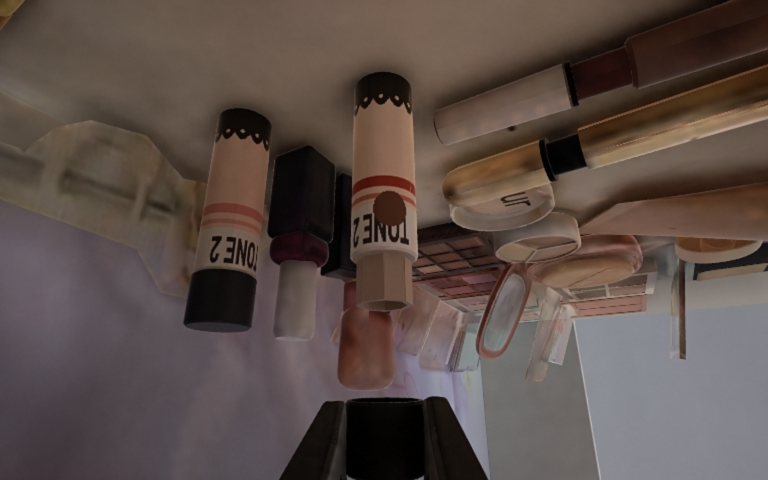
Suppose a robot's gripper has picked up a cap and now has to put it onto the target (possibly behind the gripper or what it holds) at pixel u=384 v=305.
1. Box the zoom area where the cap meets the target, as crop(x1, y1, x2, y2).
crop(280, 210, 550, 480)
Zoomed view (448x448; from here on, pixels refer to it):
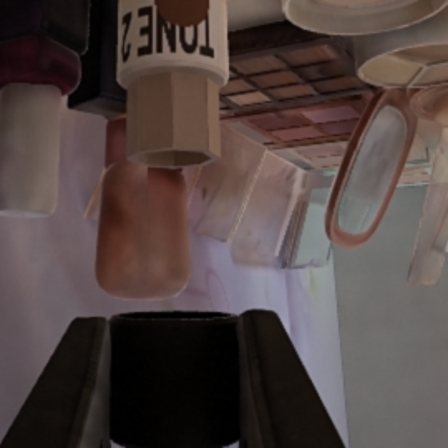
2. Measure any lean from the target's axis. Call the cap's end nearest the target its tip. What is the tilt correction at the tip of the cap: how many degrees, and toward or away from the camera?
5° away from the camera
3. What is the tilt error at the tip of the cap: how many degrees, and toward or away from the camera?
5° toward the camera
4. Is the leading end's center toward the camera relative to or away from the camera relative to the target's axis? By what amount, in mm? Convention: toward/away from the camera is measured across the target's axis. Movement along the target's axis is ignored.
toward, 2 mm
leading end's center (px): (174, 315)
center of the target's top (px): (173, 158)
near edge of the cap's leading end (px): (174, 320)
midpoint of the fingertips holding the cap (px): (173, 340)
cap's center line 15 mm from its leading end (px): (175, 427)
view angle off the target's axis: 78°
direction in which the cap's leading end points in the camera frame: [-0.01, -0.96, 0.29]
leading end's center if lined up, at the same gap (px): (174, 315)
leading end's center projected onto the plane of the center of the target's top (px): (173, 156)
